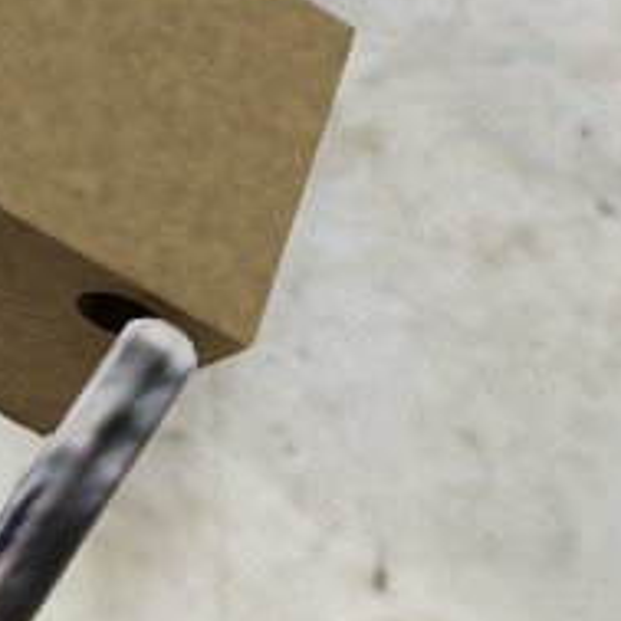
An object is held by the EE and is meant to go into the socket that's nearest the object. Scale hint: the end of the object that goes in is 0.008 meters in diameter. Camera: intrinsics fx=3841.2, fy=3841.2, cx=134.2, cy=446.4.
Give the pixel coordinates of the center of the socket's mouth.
[119, 315]

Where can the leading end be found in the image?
[163, 343]

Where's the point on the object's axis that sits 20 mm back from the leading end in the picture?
[72, 483]

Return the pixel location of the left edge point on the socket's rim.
[76, 300]

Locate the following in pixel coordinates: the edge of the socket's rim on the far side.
[113, 333]

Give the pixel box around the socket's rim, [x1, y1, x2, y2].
[76, 292, 161, 338]

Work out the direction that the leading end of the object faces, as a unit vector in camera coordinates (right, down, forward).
[0.43, -0.67, 0.60]

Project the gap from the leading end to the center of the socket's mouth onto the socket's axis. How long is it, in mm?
3 mm

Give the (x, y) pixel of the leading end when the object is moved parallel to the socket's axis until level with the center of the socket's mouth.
[173, 313]

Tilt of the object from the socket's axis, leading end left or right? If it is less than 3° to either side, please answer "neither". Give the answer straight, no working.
Right

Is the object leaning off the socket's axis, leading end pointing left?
No

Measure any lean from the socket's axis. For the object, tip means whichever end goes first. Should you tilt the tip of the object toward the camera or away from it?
toward

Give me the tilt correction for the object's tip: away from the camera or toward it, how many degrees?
Toward the camera, 15°

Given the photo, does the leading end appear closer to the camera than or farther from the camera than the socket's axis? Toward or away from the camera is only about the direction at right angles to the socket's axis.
Closer
